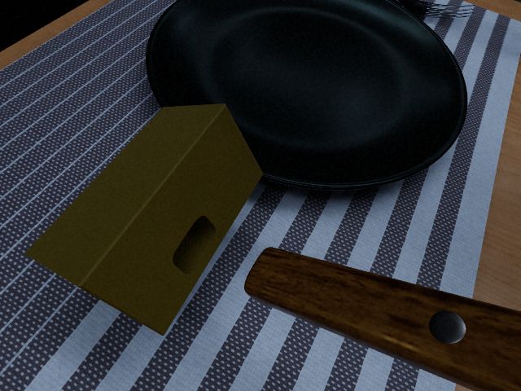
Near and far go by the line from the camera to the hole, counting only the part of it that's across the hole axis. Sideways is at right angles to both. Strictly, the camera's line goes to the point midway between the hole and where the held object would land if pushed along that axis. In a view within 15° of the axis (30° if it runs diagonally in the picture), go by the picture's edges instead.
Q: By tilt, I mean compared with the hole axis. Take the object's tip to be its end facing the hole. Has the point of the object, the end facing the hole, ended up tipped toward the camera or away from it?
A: Away from it

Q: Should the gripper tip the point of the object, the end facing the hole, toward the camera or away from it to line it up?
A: Toward the camera

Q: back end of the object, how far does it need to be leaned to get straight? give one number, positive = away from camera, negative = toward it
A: +14°

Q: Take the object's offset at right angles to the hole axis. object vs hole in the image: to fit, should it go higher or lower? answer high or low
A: high

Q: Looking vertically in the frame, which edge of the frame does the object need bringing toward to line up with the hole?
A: The top edge

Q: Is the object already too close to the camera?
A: No

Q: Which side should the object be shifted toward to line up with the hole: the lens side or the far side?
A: the lens side

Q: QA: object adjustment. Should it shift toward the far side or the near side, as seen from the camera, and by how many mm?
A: Near side, 8.9 mm
